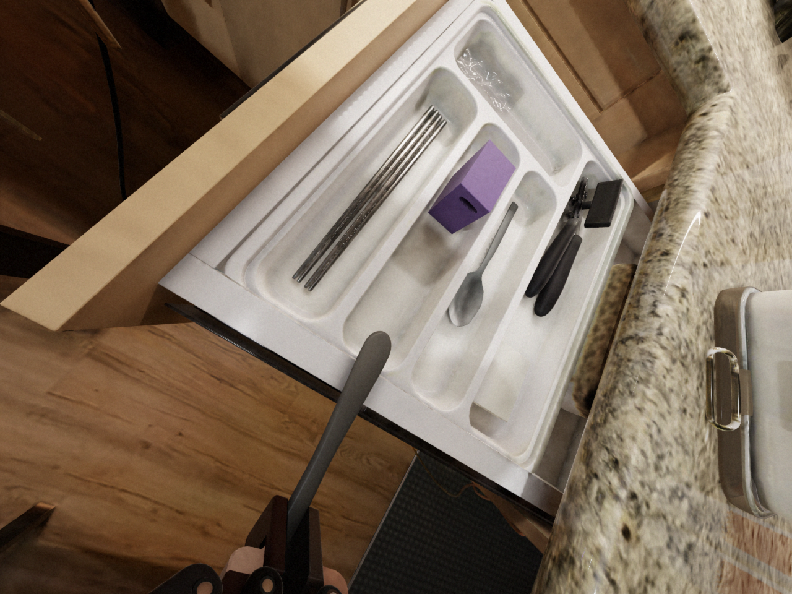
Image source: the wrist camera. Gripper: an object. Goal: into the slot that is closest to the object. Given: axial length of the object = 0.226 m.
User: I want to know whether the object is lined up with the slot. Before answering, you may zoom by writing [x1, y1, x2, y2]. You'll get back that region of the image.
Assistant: [250, 180, 570, 500]
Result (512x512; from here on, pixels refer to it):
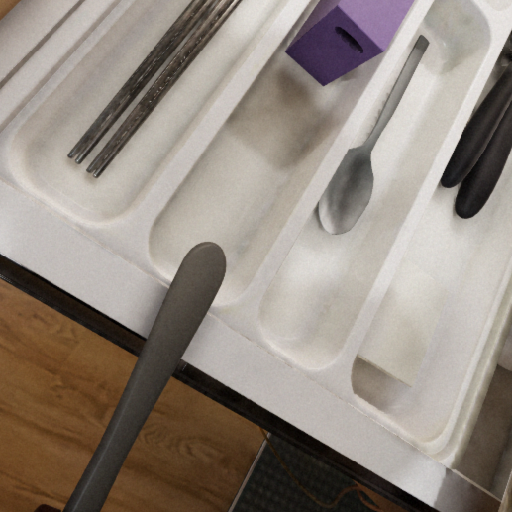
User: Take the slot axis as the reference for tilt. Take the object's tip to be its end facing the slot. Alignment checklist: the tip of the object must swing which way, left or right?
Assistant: right
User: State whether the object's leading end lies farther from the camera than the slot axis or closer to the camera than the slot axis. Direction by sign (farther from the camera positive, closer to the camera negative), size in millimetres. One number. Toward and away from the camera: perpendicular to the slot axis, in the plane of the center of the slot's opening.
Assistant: -3.7
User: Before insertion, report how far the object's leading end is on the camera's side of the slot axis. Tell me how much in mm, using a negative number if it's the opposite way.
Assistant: 3.7
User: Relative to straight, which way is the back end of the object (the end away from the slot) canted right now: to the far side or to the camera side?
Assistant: Camera side
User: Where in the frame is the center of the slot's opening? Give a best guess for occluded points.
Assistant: (349, 40)
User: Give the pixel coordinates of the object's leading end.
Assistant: (216, 244)
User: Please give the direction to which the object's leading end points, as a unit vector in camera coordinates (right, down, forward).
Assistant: [0.42, -0.78, 0.46]
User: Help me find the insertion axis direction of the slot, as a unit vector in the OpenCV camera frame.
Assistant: [0.52, -0.81, 0.26]
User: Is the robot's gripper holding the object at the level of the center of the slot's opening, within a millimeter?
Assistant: no
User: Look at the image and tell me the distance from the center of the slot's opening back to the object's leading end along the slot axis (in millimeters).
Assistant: 130.6
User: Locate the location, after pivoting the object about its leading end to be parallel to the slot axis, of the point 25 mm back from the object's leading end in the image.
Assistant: (184, 294)
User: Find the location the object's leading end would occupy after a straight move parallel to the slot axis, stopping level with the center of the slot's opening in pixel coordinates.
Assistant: (349, 34)
